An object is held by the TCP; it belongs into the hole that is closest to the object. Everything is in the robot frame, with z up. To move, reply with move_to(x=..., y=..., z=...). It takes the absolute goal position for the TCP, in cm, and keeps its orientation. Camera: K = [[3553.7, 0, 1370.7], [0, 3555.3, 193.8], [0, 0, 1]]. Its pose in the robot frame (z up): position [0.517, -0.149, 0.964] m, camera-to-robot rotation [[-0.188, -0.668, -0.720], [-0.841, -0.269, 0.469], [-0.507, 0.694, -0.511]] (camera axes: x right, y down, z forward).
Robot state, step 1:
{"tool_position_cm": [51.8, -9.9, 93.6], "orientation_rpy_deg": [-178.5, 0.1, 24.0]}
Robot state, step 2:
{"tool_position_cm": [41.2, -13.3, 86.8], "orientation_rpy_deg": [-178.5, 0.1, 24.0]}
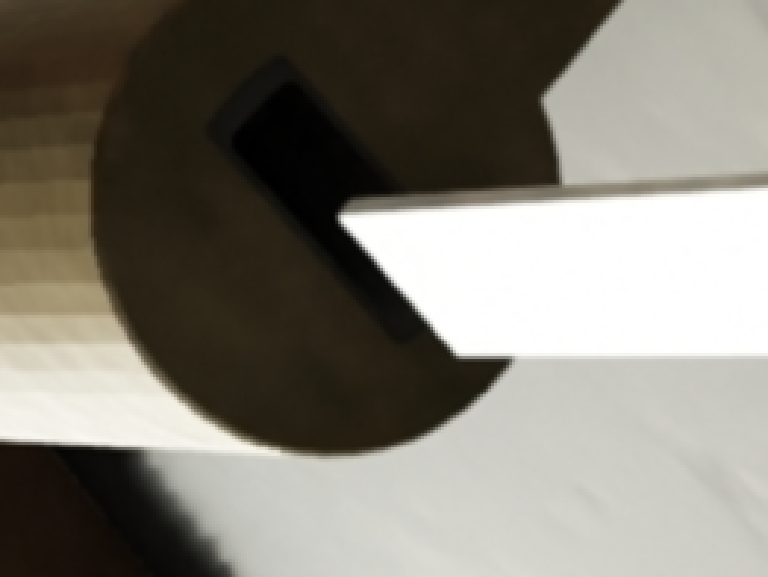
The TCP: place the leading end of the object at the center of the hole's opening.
move_to(x=40.4, y=-11.4, z=86.0)
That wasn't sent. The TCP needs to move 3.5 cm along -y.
move_to(x=41.2, y=-16.8, z=86.8)
